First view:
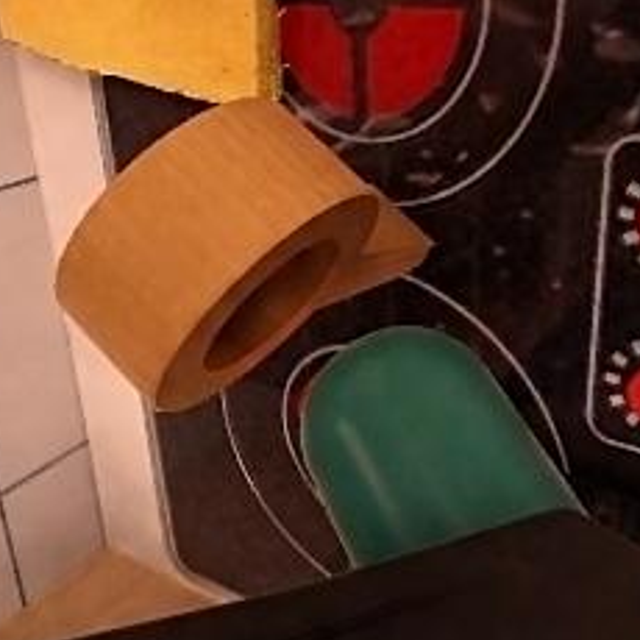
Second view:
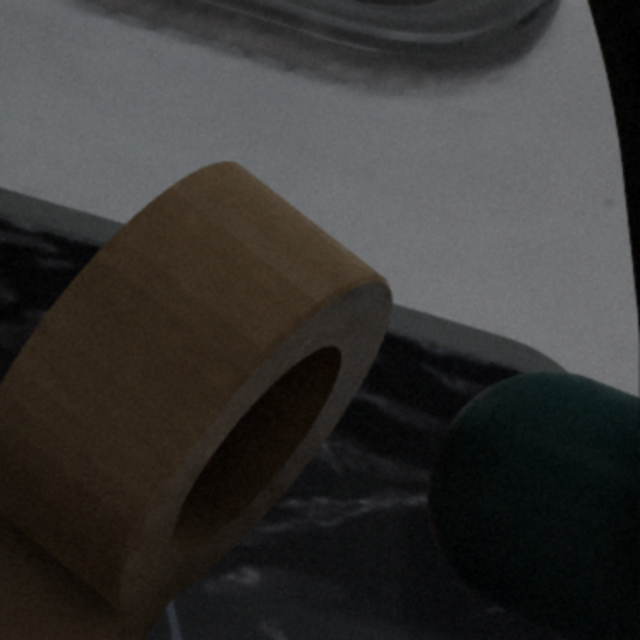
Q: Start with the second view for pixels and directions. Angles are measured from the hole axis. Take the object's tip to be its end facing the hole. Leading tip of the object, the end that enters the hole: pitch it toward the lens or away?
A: Toward the lens
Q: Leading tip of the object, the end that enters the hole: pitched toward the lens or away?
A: Away
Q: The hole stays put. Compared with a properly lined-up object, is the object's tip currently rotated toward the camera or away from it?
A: The tip is rotated 11.7° away from the camera.
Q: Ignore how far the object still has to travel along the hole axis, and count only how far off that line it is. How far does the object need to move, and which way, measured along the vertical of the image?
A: 12.2 mm toward the bottom
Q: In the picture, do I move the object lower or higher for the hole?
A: Move it lower in the picture.
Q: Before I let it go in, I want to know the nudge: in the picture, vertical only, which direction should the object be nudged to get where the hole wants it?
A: Down
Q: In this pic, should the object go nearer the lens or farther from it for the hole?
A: Nearer
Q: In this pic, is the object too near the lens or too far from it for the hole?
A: Too far
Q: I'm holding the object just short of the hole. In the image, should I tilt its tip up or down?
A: Up
